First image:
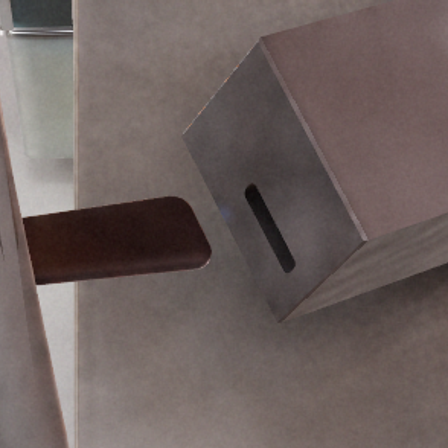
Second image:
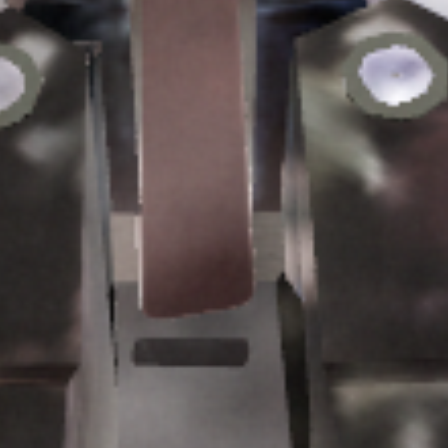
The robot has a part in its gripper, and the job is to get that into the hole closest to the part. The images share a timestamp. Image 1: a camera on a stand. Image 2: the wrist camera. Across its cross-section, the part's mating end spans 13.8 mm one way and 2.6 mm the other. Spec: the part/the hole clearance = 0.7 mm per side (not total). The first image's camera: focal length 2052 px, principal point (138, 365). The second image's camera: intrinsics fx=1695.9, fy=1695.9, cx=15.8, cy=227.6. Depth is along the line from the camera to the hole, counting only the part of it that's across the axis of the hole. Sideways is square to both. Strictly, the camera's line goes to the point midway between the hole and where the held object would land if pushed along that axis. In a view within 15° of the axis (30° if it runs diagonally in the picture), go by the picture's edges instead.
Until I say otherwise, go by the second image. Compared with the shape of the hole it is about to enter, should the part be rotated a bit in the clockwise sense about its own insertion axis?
Yes
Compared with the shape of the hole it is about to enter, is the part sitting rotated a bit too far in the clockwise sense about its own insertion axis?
No
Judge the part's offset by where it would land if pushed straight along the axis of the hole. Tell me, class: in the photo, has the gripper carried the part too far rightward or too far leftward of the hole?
It has carried it too far rightward.
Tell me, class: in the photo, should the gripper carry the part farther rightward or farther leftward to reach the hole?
It should carry it farther leftward.
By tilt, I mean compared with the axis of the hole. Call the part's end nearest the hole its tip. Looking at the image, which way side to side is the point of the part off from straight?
Left
